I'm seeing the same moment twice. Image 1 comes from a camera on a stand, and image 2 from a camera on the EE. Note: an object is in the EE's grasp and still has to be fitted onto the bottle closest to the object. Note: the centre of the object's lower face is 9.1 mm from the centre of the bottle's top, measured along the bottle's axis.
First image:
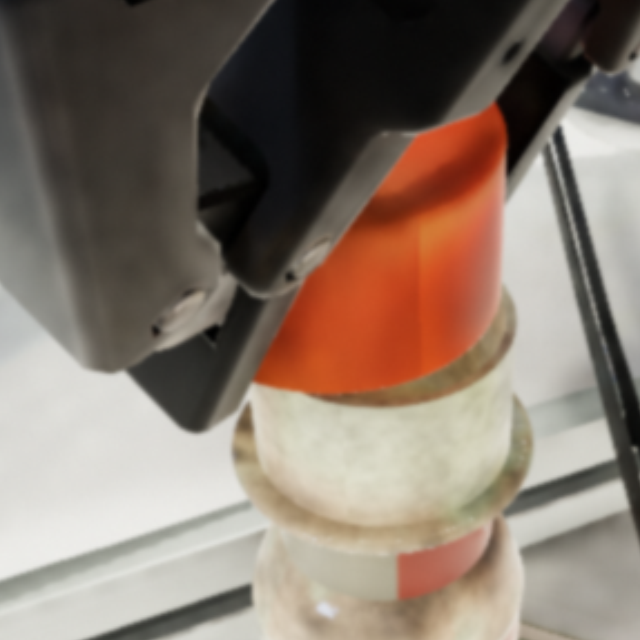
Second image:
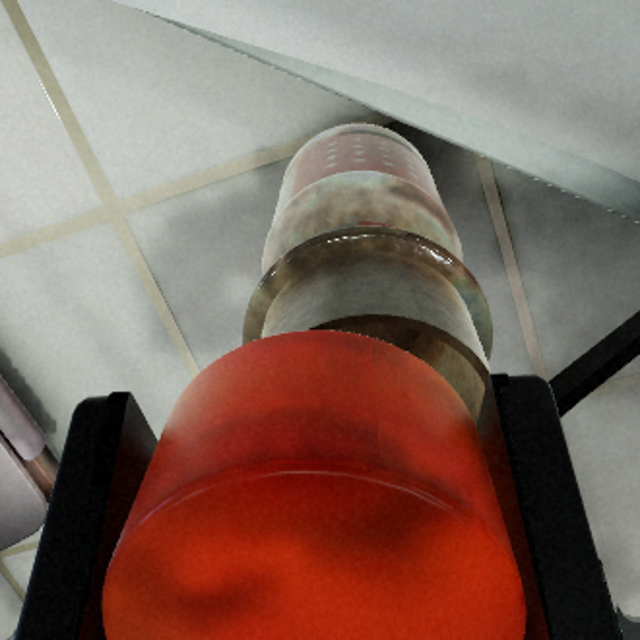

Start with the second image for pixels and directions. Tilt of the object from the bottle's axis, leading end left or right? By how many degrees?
0°
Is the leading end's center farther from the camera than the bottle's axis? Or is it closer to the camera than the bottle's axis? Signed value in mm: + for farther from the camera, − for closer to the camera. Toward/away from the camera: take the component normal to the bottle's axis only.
-0.5
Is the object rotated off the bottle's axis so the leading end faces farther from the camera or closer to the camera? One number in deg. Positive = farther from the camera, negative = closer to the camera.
0
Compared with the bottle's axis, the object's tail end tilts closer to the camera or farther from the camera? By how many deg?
0°
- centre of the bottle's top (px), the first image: (380, 315)
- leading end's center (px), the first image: (337, 286)
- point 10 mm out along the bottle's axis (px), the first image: (379, 257)
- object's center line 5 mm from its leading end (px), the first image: (335, 255)
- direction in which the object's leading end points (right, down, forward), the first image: [-0.08, 0.71, 0.70]
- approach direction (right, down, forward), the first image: [-0.09, 0.71, 0.70]
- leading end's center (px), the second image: (320, 468)
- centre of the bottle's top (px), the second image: (373, 428)
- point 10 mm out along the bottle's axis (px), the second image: (376, 475)
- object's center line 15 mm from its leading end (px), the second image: (316, 558)
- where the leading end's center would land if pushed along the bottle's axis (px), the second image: (322, 425)
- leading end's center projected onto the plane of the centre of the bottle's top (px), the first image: (341, 339)
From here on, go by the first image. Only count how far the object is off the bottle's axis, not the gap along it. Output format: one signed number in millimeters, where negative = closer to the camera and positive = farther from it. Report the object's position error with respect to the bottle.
-4.9
